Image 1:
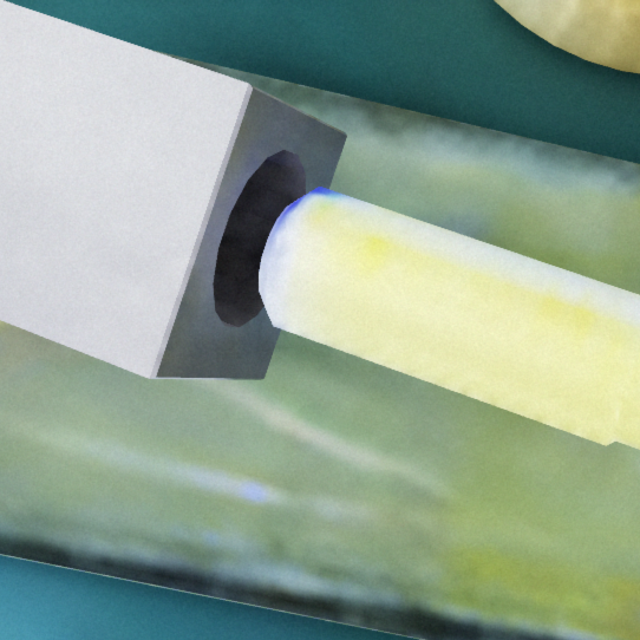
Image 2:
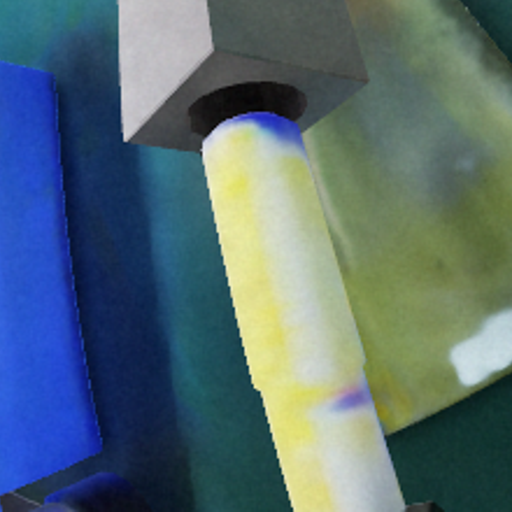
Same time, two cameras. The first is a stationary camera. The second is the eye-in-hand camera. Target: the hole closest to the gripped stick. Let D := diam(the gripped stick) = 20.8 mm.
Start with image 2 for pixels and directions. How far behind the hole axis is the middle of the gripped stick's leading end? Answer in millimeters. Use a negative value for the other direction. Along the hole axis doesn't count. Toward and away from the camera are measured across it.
0
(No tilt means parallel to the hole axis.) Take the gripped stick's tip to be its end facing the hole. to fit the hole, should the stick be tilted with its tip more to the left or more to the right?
right
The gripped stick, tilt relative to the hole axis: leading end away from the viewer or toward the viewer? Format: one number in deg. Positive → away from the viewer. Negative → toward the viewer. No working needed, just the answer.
-1
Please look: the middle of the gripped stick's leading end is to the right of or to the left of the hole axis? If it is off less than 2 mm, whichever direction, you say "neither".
neither
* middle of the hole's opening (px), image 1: (261, 239)
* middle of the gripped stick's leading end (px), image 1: (282, 250)
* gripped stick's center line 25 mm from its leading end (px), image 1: (443, 307)
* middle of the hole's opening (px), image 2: (246, 113)
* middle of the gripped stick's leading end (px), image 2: (248, 128)
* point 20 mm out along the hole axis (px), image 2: (262, 199)
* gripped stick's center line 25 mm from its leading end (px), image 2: (274, 238)
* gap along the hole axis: 3 mm
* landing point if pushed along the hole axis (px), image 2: (245, 114)
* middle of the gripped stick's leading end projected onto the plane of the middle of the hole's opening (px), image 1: (260, 243)
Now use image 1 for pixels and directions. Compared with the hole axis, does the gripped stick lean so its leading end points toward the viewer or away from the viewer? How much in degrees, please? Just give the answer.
3 degrees toward
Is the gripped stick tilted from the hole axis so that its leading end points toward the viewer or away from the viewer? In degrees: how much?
3 degrees toward
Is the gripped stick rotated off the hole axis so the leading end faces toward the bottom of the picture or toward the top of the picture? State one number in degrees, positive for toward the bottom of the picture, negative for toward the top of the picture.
+1
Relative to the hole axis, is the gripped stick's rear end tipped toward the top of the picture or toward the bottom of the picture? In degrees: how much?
1 degree up
